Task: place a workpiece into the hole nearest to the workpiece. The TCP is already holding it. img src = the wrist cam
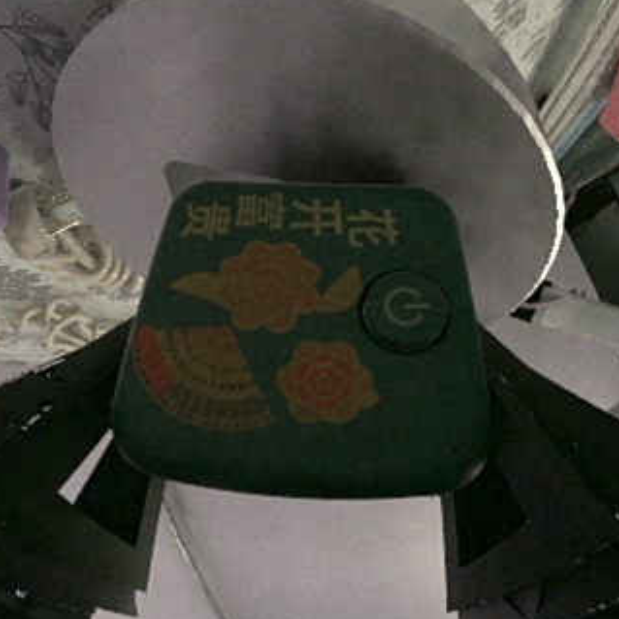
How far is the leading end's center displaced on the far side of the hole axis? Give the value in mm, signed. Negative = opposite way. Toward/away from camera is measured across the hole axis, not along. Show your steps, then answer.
Leading end at [313, 251], hole at [278, 252]
Gap along the axis ≈ 4.8 mm
Pushed straight in, it lands at [317, 236]
Its miss has a component of 26.1 px towards the camera
Scale that way ≈ 2.06 px/mm
Offset = 26.1 / 2.06 = 12.7 mm
So: -12.7

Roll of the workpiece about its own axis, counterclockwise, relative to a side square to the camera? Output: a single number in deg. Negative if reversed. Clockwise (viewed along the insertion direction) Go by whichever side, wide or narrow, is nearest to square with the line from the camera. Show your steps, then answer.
Across its leading end, its midline runs from [217, 246] to [411, 253]
Square to the camera, that would run from [217, 244] to [410, 255]
So it's rolled about 2° counterclockwise
So: 2
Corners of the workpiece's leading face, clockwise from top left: [194, 173], [434, 180], [395, 300], [234, 294]
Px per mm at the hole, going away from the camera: 1.9
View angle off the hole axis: 58°
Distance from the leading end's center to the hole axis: 15.5 mm
